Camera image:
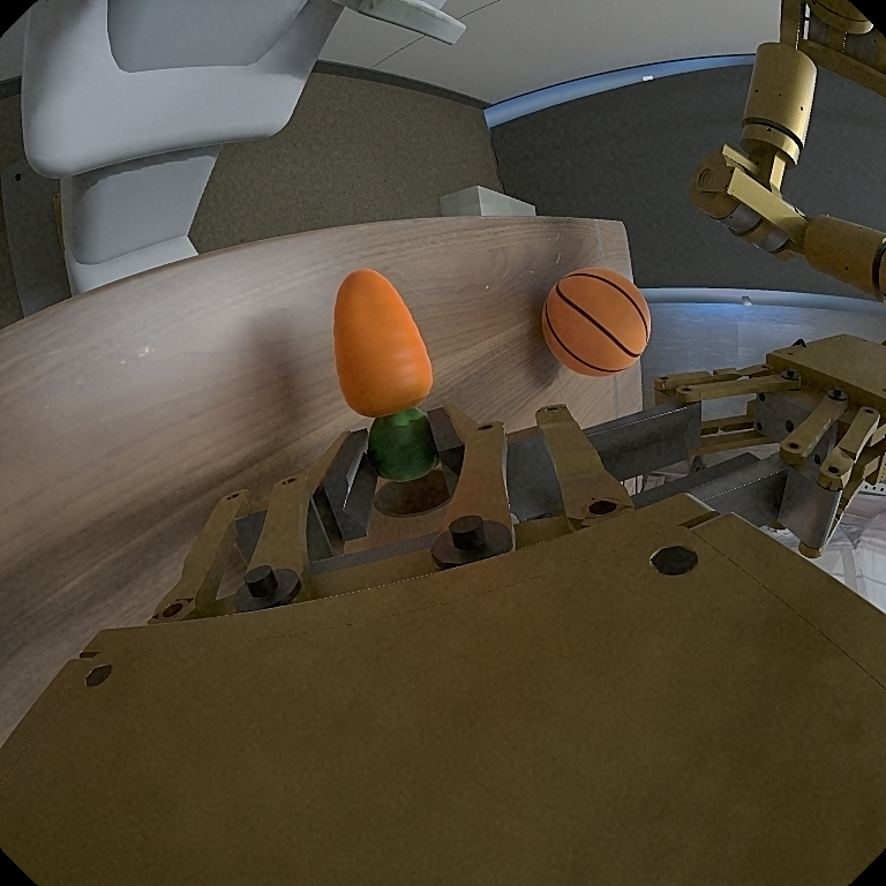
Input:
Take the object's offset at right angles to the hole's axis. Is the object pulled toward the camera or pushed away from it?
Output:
pulled
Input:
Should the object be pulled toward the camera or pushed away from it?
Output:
pushed
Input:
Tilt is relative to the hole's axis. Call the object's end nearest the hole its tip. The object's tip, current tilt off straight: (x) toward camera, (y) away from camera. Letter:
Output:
x
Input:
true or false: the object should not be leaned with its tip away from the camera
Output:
false
